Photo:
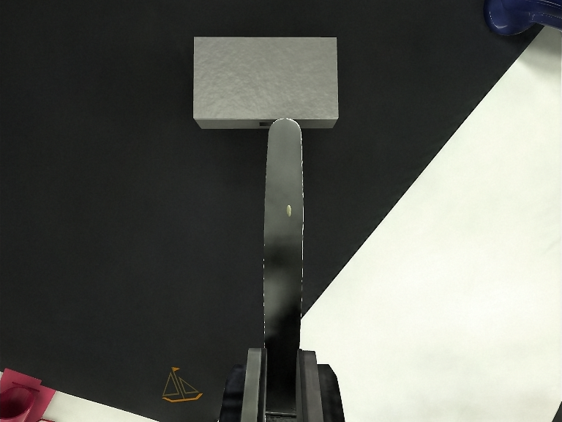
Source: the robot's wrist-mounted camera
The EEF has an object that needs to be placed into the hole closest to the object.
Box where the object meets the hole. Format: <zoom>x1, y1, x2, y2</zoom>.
<zoom>240, 40, 430, 230</zoom>
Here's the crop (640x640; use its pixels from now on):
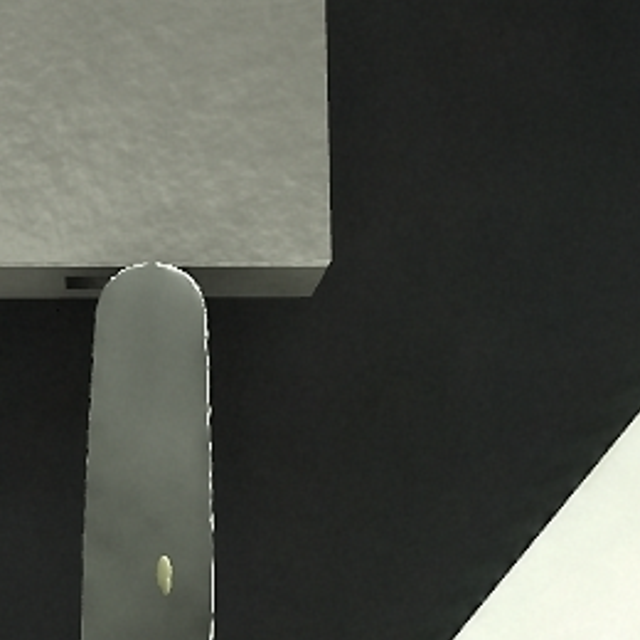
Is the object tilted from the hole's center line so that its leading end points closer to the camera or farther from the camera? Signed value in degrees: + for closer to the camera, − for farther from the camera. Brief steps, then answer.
If it were straight, the object would be seen about 69° from end-on
It's seen about 75° from end-on
Its back end leans 75 - 69 = 6° farther from the camera, so its leading end points closer to the camera
So: 6
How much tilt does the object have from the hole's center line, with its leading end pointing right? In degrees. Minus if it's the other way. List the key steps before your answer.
Leading end at [152, 267]
30 mm back along its center line: [150, 536]
If it were straight, that would be at [155, 534]
The difference has a component of 4.9 px left
At about 8.94 px/mm, that's 4.9 / 8.94 = 0.5 mm
Its back end leans asin(0.5 / 30) = 1° that way, so its leading end points right
So: 1
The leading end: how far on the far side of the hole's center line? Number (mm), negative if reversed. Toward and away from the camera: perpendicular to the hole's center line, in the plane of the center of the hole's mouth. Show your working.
Leading end at [152, 267], hole at [127, 282]
Gap along the axis ≈ 1.2 mm
Pushed straight in, it lands at [152, 257]
Its miss has a component of 25.0 px closer to the camera
Scale that way ≈ 3.17 px/mm
Offset = 25.0 / 3.17 = 7.9 mm
So: -7.9
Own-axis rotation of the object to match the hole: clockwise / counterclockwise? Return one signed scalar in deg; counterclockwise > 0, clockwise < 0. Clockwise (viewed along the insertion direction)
-6
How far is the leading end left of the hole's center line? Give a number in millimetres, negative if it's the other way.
-2.9
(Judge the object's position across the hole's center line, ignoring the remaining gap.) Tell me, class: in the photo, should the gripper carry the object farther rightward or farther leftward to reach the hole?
It should carry it farther leftward.
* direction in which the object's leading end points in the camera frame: [0.01, -1.00, -0.04]
